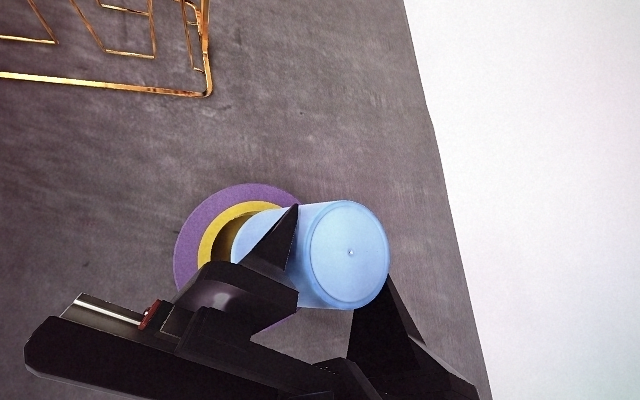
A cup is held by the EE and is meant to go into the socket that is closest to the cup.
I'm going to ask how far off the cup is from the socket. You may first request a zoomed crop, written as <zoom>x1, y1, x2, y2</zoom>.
<zoom>140, 140, 380, 380</zoom>
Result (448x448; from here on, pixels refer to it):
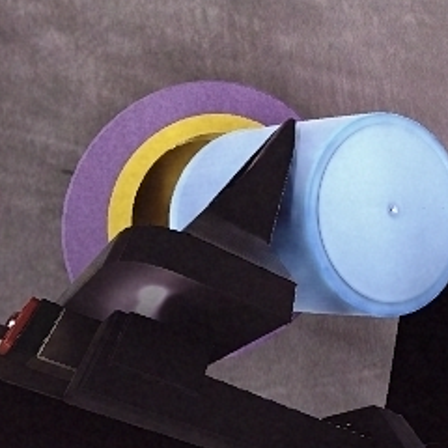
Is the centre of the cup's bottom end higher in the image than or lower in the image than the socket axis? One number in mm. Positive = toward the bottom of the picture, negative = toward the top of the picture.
-0.2
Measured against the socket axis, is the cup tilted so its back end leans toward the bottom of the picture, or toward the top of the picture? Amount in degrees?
3 degrees up
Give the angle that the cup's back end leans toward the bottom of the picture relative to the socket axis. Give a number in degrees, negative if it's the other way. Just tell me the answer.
-3
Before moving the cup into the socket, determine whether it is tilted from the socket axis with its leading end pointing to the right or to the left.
Left
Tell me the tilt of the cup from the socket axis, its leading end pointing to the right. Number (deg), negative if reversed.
-4
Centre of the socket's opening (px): (220, 213)
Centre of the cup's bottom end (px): (259, 213)
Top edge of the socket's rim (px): (224, 132)
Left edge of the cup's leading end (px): (168, 215)
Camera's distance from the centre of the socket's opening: 24.5 cm
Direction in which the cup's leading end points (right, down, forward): [-0.50, 0.20, 0.84]
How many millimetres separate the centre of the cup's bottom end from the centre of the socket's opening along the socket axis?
Unclear when looking along the axis: probably 8 to 33 mm. A look from the side would help.
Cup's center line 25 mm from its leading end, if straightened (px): (276, 215)
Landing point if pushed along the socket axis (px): (245, 212)
